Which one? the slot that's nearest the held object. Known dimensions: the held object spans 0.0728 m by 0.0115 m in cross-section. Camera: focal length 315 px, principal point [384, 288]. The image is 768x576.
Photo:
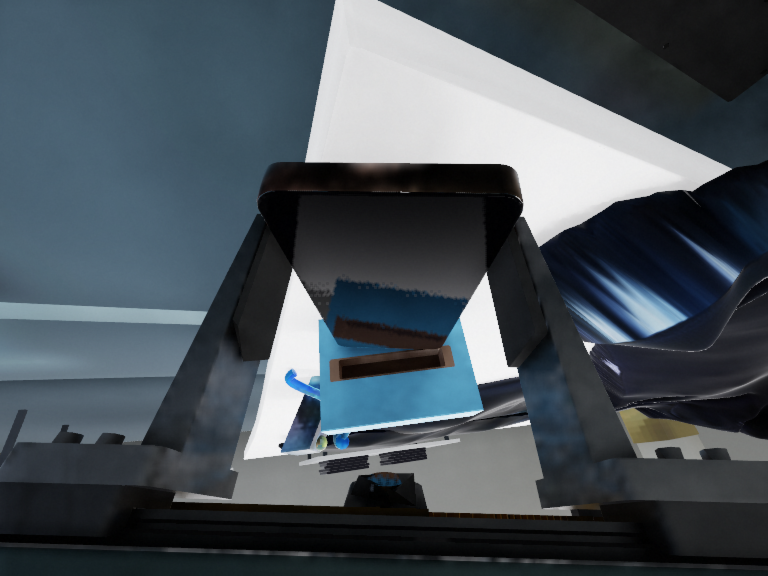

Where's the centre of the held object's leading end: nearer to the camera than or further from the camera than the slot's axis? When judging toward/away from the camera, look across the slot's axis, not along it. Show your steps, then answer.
Leading end at [389, 340], slot at [391, 363]
Gap along the axis ≈ 4.3 mm
Pushed straight in, it lands at [389, 342]
Its miss has a component of 20.4 px further from the camera
Scale that way ≈ 1.35 px/mm
Offset = 20.4 / 1.35 = 15.1 mm
Answer: Further
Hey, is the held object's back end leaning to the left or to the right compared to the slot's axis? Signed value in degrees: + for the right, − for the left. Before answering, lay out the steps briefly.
Leading end at [389, 340]
50 mm back along its center line: [389, 317]
If it were straight, that would be at [390, 311]
The difference has a component of 0.5 px to the left
At about 1.73 px/mm, that's 0.5 / 1.73 = 0.3 mm
Its back end leans asin(0.3 / 50) = 0° that way
Answer: 0
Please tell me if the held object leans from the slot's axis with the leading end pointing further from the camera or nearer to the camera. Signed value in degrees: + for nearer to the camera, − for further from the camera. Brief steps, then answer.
Leading end at [389, 340]
50 mm back along its center line: [389, 317]
If it were straight, that would be at [390, 311]
The difference has a component of 5.5 px nearer to the camera
At about 1.58 px/mm, that's 5.5 / 1.58 = 3.5 mm
Its back end leans asin(3.5 / 50) = 4° that way, so its leading end points further from the camera
Answer: -4
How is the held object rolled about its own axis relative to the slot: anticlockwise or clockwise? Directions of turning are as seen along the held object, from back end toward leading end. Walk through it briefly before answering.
Across its leading end, its midline runs from [343, 339] to [436, 341]
Matched to the slot, that would run from [343, 346] to [435, 334]
So it's rolled about 9° clockwise
Answer: Clockwise
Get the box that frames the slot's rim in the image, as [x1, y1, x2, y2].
[338, 347, 445, 379]
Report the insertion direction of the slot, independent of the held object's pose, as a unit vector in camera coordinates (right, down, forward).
[0.01, 0.48, 0.88]
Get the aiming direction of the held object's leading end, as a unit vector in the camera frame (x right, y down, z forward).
[0.02, 0.42, 0.91]
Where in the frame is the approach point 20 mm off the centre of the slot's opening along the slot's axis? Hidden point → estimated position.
[392, 354]
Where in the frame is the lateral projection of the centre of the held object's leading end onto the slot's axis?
[391, 361]
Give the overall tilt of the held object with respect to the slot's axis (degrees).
4°
